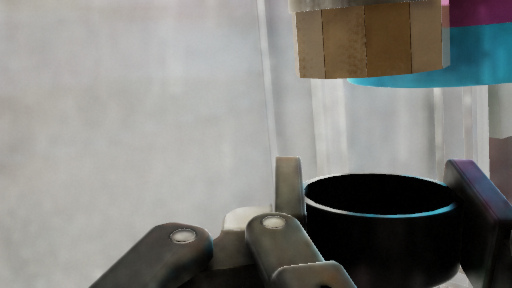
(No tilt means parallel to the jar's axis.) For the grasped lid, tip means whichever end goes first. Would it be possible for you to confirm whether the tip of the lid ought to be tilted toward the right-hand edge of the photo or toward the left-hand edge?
It ought to be tilted toward the left-hand edge.
